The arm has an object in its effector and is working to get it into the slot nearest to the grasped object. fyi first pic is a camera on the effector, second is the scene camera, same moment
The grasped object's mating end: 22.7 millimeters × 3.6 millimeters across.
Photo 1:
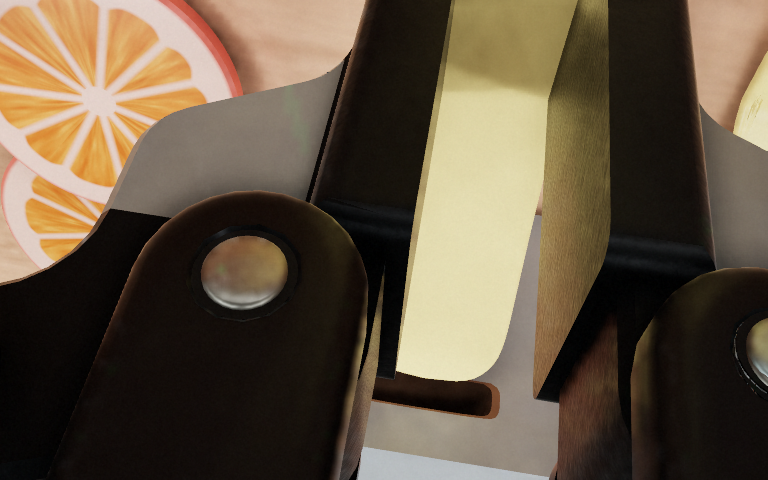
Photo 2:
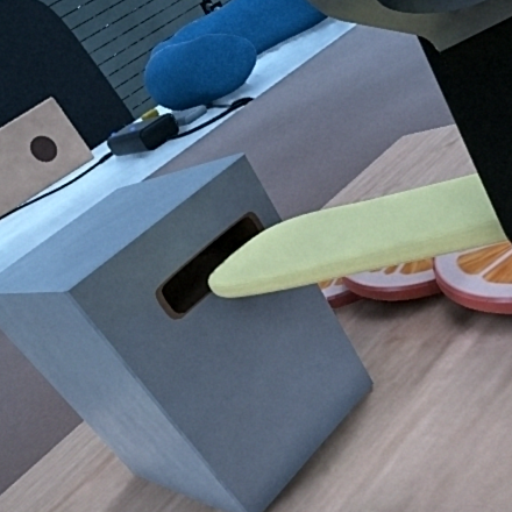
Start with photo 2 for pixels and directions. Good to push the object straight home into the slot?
Not yet. Swing the object's tail end 5° toward the bottom of the picture, pivoting on its leading end. Then guide it straight in.
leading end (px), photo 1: [426, 372]
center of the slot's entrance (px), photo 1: [422, 390]
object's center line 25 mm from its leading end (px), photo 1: [439, 301]
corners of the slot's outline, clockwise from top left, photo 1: [356, 363], [492, 385], [490, 418], [350, 396]
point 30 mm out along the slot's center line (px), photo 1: [442, 296]
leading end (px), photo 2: [233, 262]
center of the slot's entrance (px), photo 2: [214, 263]
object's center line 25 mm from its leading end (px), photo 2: [313, 242]
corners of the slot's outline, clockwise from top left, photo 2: [157, 288], [248, 212], [265, 241], [178, 318]
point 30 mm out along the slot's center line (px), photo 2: [311, 256]
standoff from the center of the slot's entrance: 7 mm
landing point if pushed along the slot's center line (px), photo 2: [214, 264]
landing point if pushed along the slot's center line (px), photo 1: [422, 390]

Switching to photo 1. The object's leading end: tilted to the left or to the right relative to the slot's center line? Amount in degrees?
right, 1°

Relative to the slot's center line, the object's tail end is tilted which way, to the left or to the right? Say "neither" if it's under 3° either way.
neither
